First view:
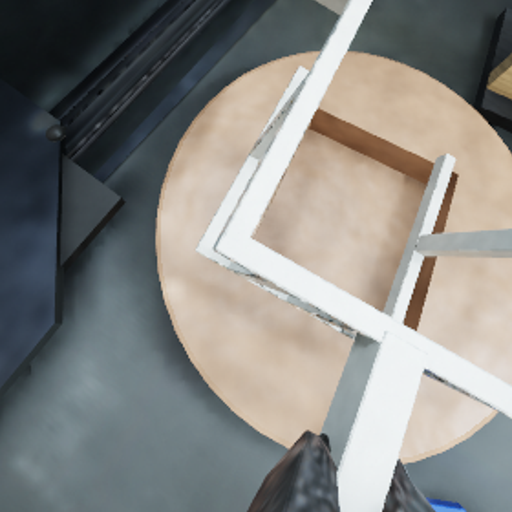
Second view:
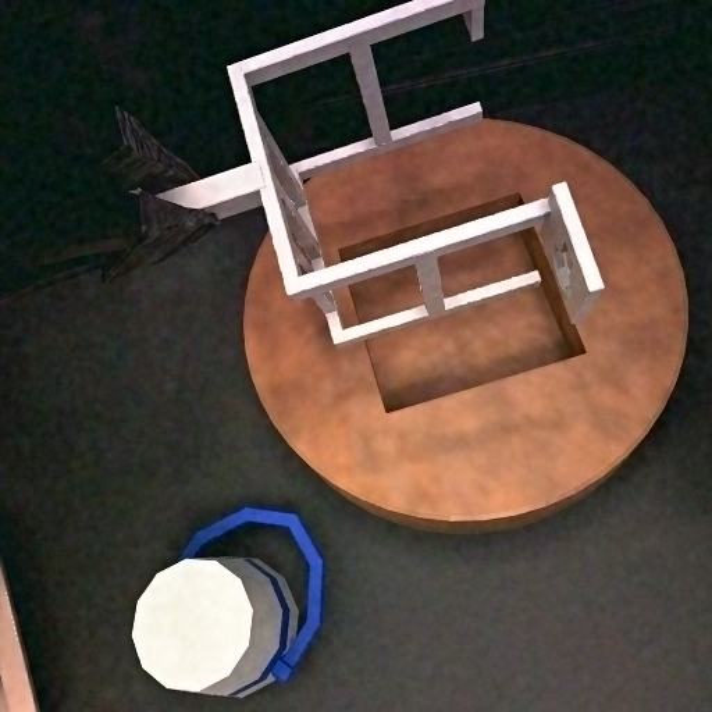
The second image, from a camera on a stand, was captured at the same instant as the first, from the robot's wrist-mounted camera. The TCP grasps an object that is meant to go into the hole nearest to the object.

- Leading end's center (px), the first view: (333, 201)
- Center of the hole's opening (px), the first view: (358, 214)
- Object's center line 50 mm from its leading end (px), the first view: (407, 178)
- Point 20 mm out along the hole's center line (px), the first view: (373, 203)
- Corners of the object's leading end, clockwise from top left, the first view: (294, 72), (445, 162), (380, 355), (193, 250)
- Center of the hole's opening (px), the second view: (455, 298)
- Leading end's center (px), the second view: (409, 228)
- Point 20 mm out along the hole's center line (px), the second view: (453, 274)
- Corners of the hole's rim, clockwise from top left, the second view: (337, 249), (519, 192), (587, 353), (385, 414)
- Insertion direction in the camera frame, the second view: [0.15, 0.35, 0.92]
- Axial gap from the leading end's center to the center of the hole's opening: 34.1 mm
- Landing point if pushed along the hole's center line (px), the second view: (416, 272)
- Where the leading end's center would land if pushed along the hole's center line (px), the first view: (315, 220)
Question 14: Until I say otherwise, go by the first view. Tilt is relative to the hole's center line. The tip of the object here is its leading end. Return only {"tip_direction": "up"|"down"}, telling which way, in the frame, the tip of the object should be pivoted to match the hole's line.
{"tip_direction": "down"}
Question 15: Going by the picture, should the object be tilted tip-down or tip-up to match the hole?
tip-down
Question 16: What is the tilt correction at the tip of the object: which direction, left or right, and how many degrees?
Right, 8°
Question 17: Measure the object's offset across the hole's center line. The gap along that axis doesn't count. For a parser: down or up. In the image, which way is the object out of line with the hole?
down
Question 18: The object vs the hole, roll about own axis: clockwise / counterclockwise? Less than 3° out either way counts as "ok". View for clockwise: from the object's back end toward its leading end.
ok
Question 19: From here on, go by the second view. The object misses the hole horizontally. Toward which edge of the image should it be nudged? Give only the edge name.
right
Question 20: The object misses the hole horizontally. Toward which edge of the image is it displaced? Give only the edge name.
left
